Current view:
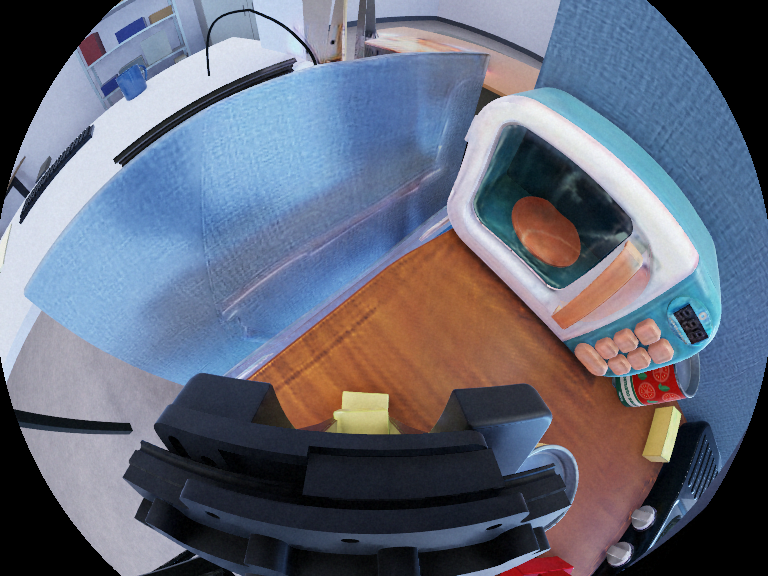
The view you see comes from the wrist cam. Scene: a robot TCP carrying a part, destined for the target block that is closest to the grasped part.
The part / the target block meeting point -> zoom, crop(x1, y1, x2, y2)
crop(310, 360, 440, 490)
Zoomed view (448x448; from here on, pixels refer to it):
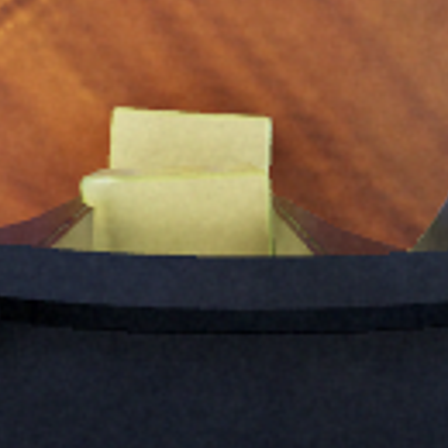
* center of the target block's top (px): (187, 188)
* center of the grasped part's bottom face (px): (183, 246)
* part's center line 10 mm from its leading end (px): (182, 254)
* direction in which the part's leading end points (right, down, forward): [-0.07, 0.39, 0.92]
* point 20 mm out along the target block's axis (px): (184, 196)
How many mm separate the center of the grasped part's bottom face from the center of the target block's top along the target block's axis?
Hard to tell from nearly end-on: roughly 0 to 6 mm. A side view would help.
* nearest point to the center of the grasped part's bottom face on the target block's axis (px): (187, 188)
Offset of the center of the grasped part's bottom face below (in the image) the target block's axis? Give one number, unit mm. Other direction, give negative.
11
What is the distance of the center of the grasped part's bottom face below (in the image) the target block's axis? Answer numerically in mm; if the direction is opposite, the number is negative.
11
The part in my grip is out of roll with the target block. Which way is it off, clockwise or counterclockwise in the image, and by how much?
Counterclockwise, by 6.7°.
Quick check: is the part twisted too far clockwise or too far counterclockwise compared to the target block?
counterclockwise
